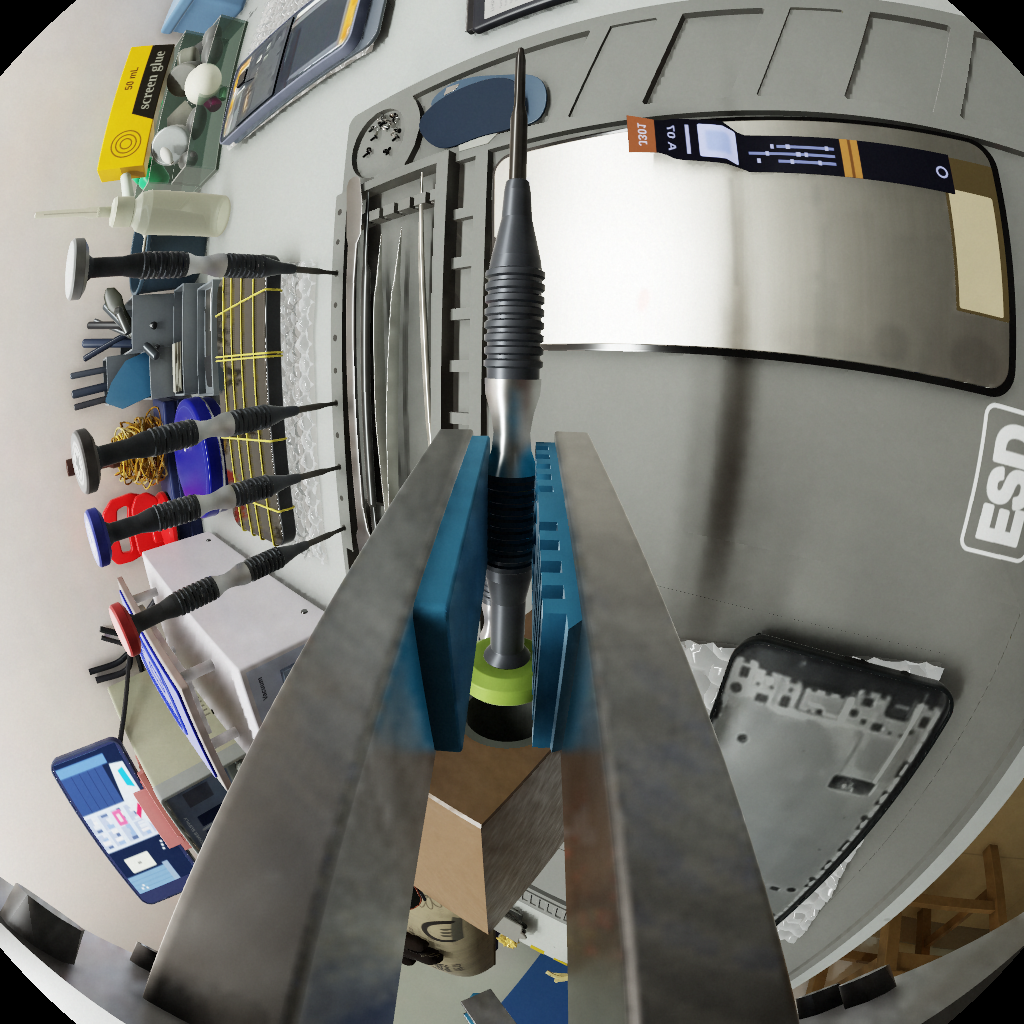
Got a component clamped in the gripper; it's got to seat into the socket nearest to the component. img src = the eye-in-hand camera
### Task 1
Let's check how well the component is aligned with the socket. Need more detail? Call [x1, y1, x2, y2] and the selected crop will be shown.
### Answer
[250, 280, 830, 860]
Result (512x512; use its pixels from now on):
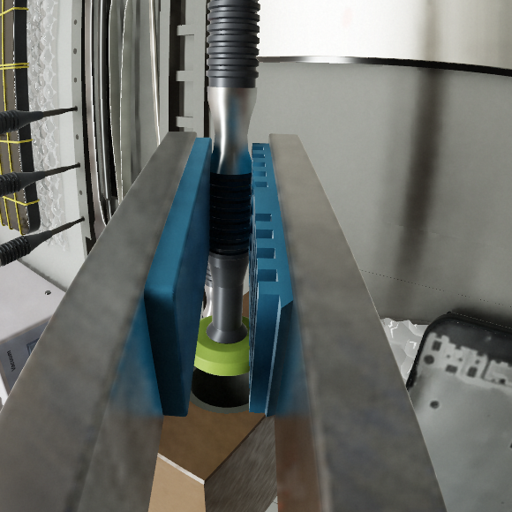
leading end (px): (226, 350)
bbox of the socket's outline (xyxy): [189, 358, 264, 407]
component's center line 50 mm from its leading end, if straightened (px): (228, 133)
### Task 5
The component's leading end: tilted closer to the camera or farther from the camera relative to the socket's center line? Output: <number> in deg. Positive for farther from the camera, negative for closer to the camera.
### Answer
1
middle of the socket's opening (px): (226, 381)
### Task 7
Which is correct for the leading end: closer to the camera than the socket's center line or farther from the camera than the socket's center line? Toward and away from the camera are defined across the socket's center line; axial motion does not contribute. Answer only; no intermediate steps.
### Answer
closer
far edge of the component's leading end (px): (226, 326)
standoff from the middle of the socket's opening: 17.8 mm
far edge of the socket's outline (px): (226, 358)
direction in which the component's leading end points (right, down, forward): [-0.02, 0.95, 0.31]
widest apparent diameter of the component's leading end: 83 px
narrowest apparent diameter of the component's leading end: 51 px
